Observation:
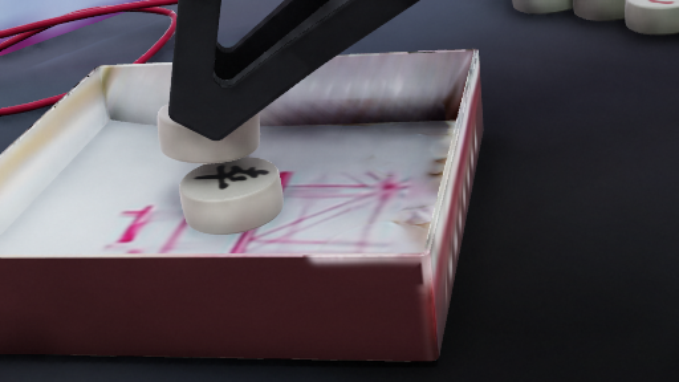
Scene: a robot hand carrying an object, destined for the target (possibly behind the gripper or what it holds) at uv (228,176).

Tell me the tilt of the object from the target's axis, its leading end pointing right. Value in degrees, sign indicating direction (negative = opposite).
-7
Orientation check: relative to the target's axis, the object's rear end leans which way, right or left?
right
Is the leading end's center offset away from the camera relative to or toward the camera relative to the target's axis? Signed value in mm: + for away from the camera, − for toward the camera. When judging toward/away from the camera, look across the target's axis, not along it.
8
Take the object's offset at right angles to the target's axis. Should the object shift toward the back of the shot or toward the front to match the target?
Toward the front
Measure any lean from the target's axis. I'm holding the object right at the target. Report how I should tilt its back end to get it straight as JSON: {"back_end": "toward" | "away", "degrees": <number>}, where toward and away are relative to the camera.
{"back_end": "toward", "degrees": 2}
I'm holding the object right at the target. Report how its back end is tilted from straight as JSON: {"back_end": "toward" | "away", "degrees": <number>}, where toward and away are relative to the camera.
{"back_end": "away", "degrees": 2}
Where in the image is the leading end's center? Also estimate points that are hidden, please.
(210, 147)
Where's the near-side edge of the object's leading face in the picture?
(213, 164)
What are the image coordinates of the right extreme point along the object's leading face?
(259, 143)
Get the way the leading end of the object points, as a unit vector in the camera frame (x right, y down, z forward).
[0.01, 0.92, 0.38]
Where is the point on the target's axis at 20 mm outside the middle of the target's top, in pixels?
(216, 105)
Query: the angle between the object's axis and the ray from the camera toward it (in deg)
70
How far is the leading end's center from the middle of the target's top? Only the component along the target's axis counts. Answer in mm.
6 mm
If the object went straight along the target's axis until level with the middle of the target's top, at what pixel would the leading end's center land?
(213, 167)
